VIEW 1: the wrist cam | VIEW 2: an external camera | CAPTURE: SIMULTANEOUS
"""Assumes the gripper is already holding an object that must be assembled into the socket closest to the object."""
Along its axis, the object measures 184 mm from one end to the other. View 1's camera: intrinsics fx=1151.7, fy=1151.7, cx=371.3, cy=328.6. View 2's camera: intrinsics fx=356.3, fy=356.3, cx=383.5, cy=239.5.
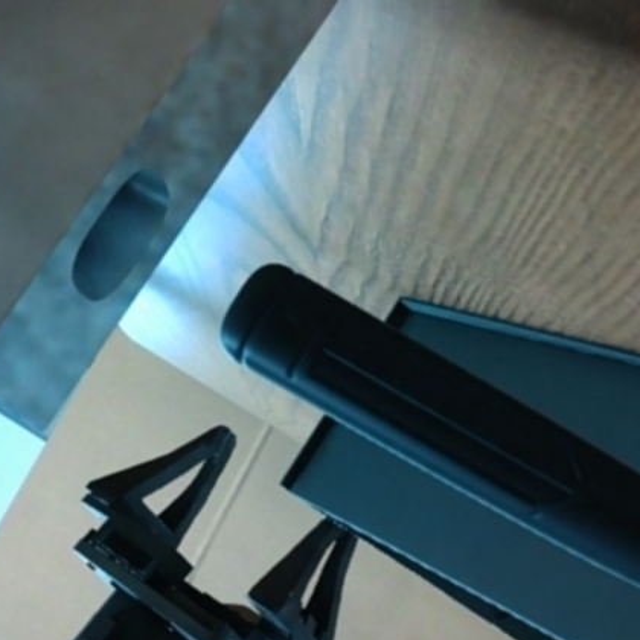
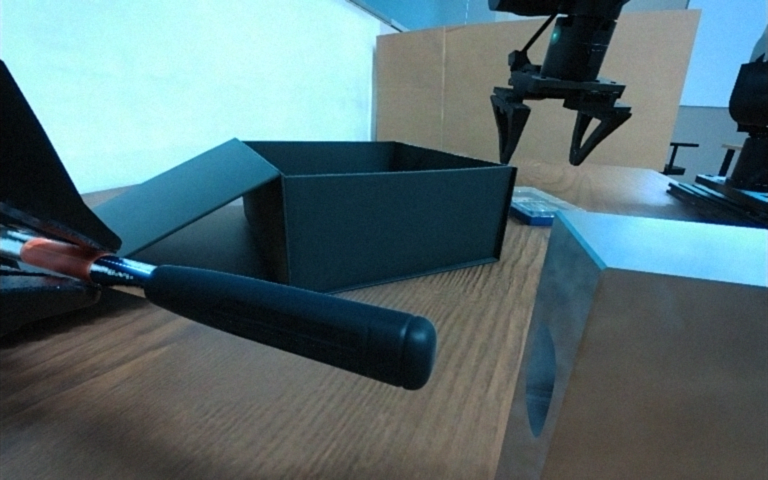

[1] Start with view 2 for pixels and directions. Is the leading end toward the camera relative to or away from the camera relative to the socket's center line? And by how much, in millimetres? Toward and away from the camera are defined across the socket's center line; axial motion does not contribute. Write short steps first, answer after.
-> View 2: leading end at (434, 357), socket at (538, 377)
View 1: leading end at (237, 300), socket at (122, 235)
Let g be the gap along the axis, d the offset away from view 2's camera, and s the offset downward in view 2
s ≈ -0.2 mm
In view 2 it looks 20.9 mm out along the axis: 0.97 g + 0.24 d = 20.9
In view 1 it looks 0.0 mm across the axis (down is positive): -0.48 d - 0.88 s = 0.0
Solving: g = 21.5 mm, d = 0.4 mm
Answer: 0.4 mm away
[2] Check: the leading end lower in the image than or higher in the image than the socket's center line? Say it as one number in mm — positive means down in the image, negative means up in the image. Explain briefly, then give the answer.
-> Leading end at (434, 357), socket at (538, 377)
Gap along the axis ≈ 21.5 mm
Pushed straight in, it lands at (538, 376)
Its miss has a component of 0.8 px up in the image
Scale that way ≈ 5.12 px/mm
Offset = 0.8 / 5.12 = 0.2 mm
Answer: -0.2
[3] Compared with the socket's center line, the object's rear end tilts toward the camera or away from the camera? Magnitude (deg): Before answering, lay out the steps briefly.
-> Leading end at (434, 357)
50 mm back along its center line: (248, 308)
If it were straight, that would be at (229, 320)
The difference has a component of 13.0 px away from the camera
At about 2.12 px/mm, that's 13.0 / 2.12 = 6.1 mm
Its rear end leans asin(6.1 / 50) = 7° that way, so its leading end points toward the camera
Answer: 7 deg away
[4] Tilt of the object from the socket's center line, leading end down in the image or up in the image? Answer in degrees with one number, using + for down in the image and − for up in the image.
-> 4
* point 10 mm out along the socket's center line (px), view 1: (174, 264)
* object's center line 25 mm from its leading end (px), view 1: (381, 383)
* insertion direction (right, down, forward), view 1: [-0.84, -0.47, 0.26]
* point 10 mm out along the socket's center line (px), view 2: (488, 368)
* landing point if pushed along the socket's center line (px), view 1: (123, 236)
